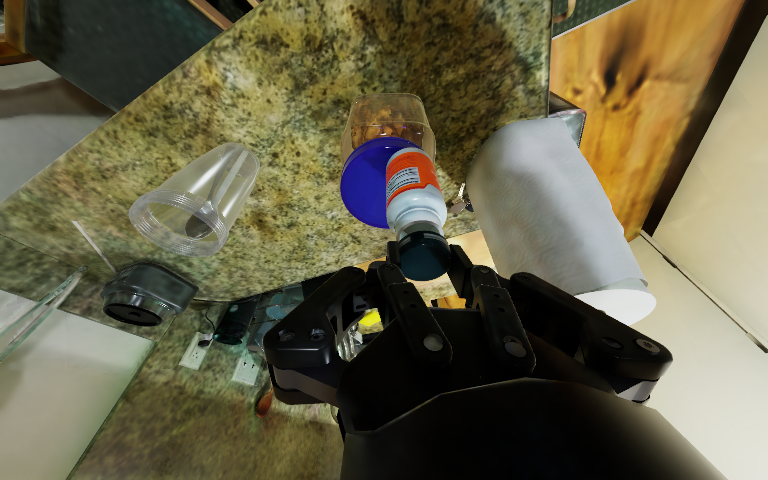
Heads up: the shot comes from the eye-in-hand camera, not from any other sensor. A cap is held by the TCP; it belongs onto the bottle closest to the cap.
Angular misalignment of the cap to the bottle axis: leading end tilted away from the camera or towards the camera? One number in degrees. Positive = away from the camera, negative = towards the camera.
4

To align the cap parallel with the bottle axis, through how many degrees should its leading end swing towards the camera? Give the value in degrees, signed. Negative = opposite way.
4
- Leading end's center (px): (421, 250)
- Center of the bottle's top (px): (419, 238)
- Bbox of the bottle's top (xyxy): [395, 220, 443, 253]
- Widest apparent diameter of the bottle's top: 48 px
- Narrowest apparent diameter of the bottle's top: 33 px
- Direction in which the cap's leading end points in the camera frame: [0.01, -0.66, 0.75]
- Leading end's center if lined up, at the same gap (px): (421, 250)
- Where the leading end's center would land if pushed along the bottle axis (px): (420, 238)
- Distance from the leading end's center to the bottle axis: 0.6 mm
